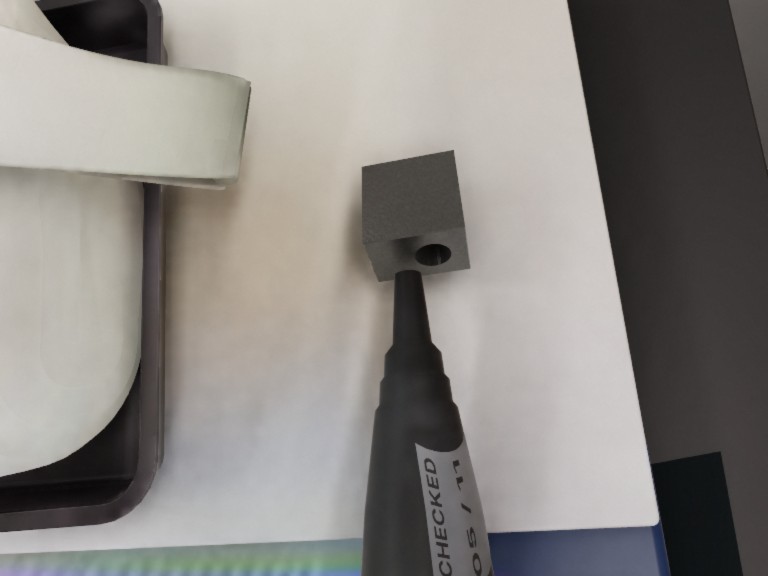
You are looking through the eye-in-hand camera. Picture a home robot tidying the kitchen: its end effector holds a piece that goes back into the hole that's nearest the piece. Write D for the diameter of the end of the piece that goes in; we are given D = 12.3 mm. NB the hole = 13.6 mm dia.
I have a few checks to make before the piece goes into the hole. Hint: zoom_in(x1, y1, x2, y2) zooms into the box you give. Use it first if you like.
zoom_in(280, 180, 470, 370)
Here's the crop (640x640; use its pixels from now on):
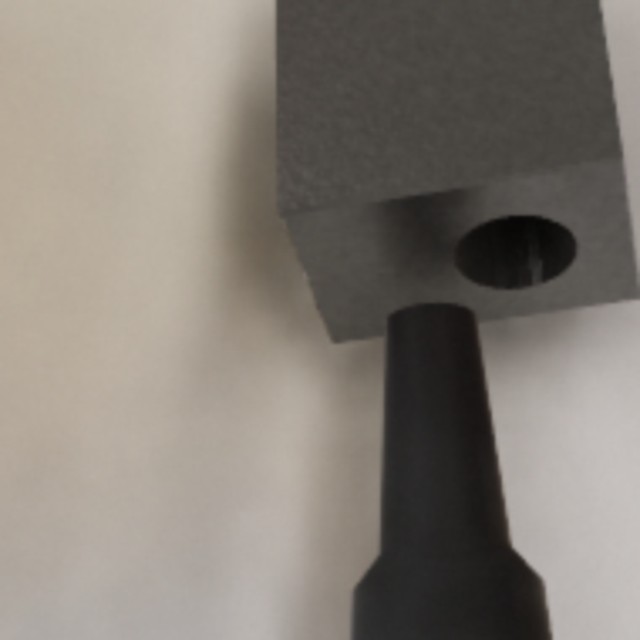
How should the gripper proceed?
Swing the piece's back end 14 deg to the near side, pivoting on its leading end. Shift the piece 9.8 mm right and 2.8 mm to the near side. Then guide it straight in.
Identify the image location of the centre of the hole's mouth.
(515, 253)
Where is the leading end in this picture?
(431, 319)
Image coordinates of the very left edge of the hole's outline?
(453, 258)
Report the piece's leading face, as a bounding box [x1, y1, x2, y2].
[384, 302, 477, 335]
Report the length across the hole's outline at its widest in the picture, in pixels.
125
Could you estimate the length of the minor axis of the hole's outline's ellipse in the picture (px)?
73
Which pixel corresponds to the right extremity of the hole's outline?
(577, 247)
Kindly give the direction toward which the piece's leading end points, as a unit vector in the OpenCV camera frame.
[-0.04, -0.94, 0.33]
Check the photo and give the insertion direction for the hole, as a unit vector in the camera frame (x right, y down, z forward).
[-0.03, -0.84, 0.54]
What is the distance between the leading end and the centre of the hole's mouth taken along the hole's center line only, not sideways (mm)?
5.9
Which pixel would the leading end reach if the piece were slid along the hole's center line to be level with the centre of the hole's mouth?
(428, 275)
